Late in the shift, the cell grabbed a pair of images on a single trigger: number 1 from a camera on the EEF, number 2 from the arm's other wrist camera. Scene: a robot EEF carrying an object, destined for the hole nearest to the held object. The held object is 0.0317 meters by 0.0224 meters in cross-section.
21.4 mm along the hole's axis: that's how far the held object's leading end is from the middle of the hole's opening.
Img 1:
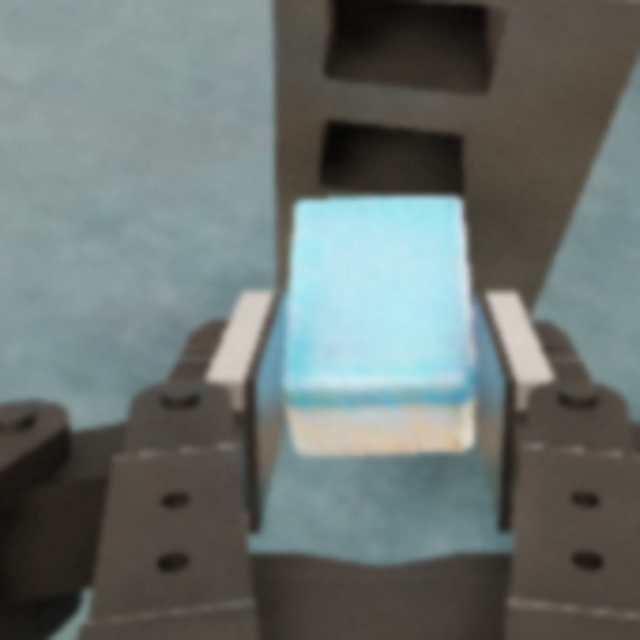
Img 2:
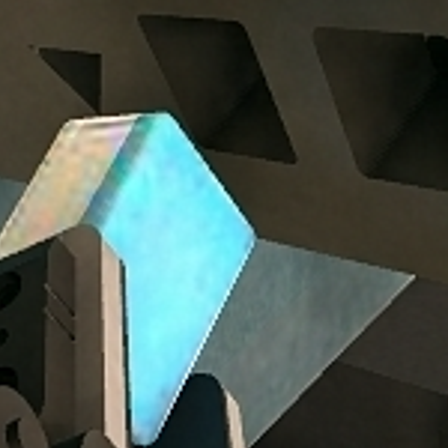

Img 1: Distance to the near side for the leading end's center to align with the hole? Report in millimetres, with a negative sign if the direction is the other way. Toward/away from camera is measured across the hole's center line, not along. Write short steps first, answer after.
Img 1: leading end at (380, 232), hole at (394, 162)
Img 2: leading end at (164, 175), hole at (218, 90)
Let g be the gap along the axis, d the offset away from img 1's camera, and s the offset to the right in img 1
s ≈ -1.8 mm
In img 1 it looks 14.0 mm out along the axis: 0.78 g + 0.63 d = 14.0
In img 2 it looks 1.5 mm across the axis (right is positive): -0.67 d + 0.74 s = 1.5
Solving: g = 21.4 mm, d = -4.2 mm
Answer: -4.2

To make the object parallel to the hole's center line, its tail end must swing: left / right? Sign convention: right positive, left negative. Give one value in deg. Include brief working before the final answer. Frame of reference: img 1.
Leading end at (380, 232)
30 mm back along its center line: (381, 360)
If it were straight, that would be at (368, 370)
The difference has a component of 11.8 px right
At about 5.65 px/mm, that's 11.8 / 5.65 = 2.1 mm
Its tail end leans asin(2.1 / 30) = 4° that way, so its leading end points left
Answer: -4

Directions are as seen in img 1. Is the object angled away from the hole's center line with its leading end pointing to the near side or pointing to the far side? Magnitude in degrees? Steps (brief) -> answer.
If it were straight, the object would be seen about 55° from end-on
It's seen about 48° from end-on
Its tail end leans 55 - 48 = 7° to the near side, so its leading end points to the far side
Answer: 7° to the far side

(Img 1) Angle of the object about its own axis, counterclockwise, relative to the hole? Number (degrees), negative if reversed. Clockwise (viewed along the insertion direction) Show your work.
Across its leading end, its midline runs from (301, 234) to (459, 230)
Matched to the hole, that would run from (300, 228) to (458, 236)
So it's rolled about 7° counterclockwise
Answer: 7
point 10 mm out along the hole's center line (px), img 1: (391, 199)
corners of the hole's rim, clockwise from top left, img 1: (321, 119), (477, 136), (461, 202), (318, 187)
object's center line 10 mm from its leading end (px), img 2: (139, 223)
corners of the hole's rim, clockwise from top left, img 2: (133, 13), (242, 21), (300, 165), (198, 147)
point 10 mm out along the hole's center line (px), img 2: (187, 131)
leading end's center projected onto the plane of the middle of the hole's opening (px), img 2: (233, 84)
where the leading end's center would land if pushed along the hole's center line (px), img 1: (387, 149)

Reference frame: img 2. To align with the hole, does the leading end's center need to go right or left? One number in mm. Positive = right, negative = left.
-1.5

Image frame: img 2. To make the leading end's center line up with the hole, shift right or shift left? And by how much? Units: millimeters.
1.5 mm left
